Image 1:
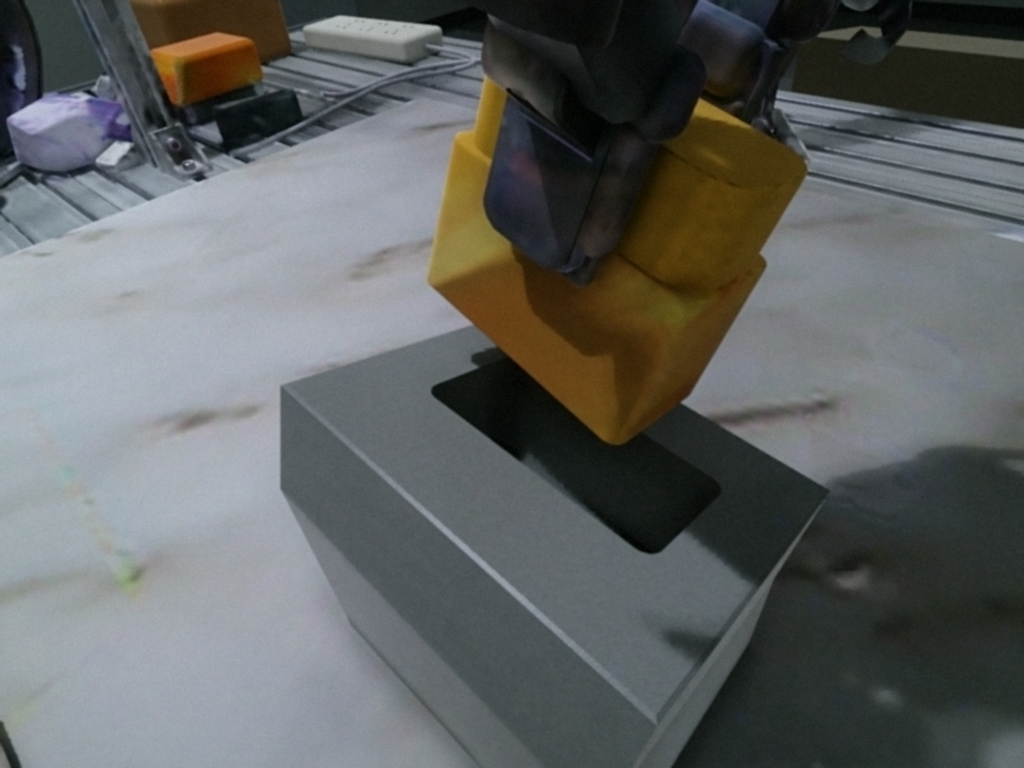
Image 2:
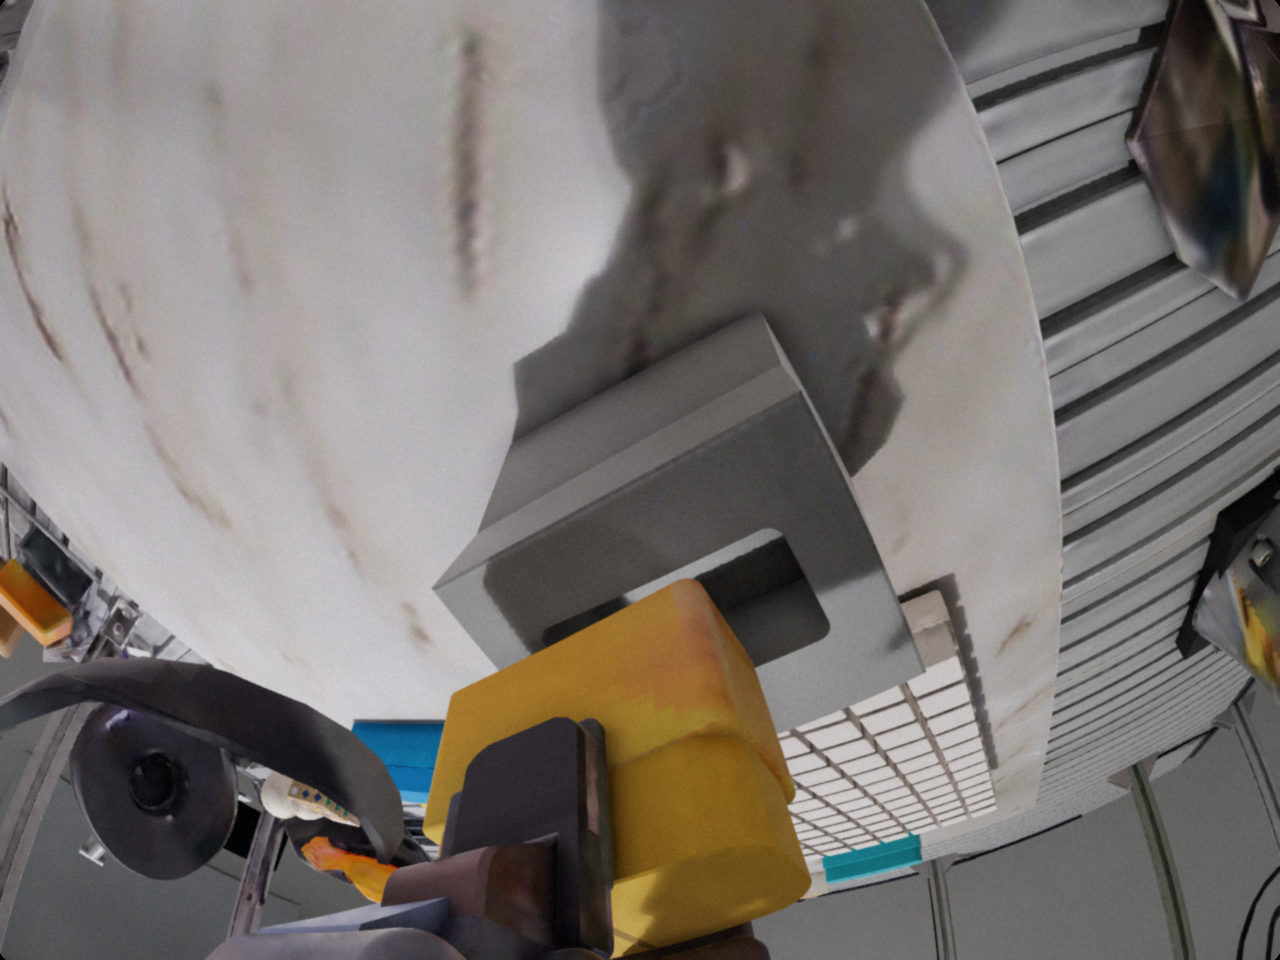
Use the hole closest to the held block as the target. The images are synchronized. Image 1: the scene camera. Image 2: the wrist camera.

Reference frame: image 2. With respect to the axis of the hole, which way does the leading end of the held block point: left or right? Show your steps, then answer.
Leading end at (598, 688)
10 mm back along its center line: (599, 721)
If it were straight, that would be at (590, 720)
The difference has a component of 9.9 px right
At about 4.81 px/mm, that's 9.9 / 4.81 = 2.1 mm
Its rear end leans asin(2.1 / 10) = 12° that way, so its leading end points left
Answer: Left

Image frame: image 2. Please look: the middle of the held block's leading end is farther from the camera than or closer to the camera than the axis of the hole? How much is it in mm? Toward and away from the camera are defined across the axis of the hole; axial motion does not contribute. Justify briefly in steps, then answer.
Image 2: leading end at (598, 688), hole at (682, 637)
Image 1: leading end at (555, 333), hole at (571, 436)
Let g be the gap along the axis, d the offset away from image 2's camera, and s the offset to the right in image 2
s ≈ -16.8 mm
In image 2 it looks 13.6 mm out along the axis: 0.61 g + 0.79 d + 0.08 s = 13.6
In image 1 it looks 22.5 mm out along the axis: 0.82 g - 0.23 d - 0.53 s = 22.5
Solving: g = 18.0 mm, d = 5.0 mm
Answer: Farther, 5.0 mm

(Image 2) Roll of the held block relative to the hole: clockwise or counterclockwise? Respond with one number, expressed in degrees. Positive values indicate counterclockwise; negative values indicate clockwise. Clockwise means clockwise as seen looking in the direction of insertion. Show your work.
Across its leading end, its midline runs from (488, 736) to (728, 624)
Matched to the hole, that would run from (490, 738) to (726, 622)
So it's rolled about 1° clockwise
Answer: -1
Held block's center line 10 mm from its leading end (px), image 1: (567, 300)
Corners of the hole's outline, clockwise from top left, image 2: (535, 632), (776, 522), (835, 633), (609, 720)
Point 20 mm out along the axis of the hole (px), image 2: (676, 693)
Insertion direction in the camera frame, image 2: [0.13, -0.36, 0.92]
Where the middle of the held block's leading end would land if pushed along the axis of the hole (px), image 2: (612, 640)
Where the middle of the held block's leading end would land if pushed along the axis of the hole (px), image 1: (538, 394)

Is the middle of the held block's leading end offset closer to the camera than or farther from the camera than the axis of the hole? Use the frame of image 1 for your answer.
Farther

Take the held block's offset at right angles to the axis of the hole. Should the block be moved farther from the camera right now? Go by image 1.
No
